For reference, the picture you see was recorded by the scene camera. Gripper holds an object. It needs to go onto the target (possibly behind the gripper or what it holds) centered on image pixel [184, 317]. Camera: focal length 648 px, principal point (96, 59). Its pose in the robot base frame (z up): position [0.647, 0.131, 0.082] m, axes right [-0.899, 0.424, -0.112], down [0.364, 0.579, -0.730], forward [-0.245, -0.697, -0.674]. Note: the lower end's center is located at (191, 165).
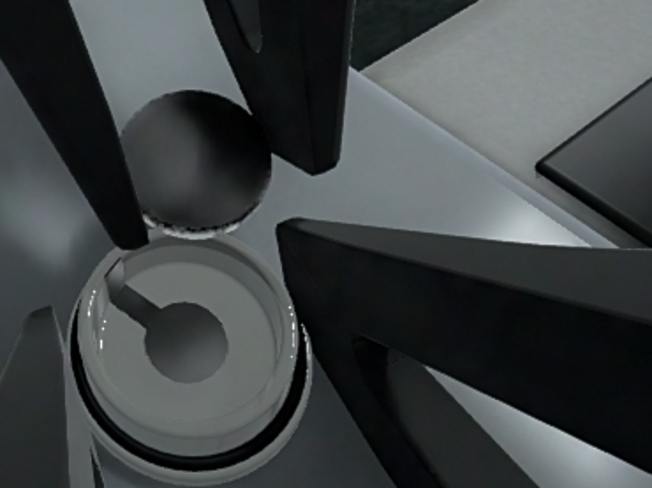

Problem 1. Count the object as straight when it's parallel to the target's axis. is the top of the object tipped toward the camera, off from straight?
yes
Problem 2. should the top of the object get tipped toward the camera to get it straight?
no
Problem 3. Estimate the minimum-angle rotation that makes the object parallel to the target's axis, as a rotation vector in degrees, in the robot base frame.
[14, -6, 0]
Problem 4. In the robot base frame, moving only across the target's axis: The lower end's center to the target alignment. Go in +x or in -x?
+x
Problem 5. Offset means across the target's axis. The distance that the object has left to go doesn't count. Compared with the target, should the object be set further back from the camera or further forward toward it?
Further forward
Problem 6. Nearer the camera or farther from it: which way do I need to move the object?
Nearer the camera.
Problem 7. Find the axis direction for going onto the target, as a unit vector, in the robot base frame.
[0.00, 0.00, -1.00]
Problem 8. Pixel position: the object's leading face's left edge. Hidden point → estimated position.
(116, 165)
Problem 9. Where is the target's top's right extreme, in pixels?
(298, 319)
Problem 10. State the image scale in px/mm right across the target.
8.8
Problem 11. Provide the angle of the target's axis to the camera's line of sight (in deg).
25 degrees
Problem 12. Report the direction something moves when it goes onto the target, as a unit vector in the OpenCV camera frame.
[0.11, 0.73, 0.67]
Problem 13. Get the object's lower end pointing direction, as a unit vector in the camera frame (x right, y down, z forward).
[0.10, 0.53, 0.84]
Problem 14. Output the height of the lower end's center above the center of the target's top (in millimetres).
3.9 mm
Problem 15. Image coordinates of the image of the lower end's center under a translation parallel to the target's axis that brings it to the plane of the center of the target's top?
(192, 183)
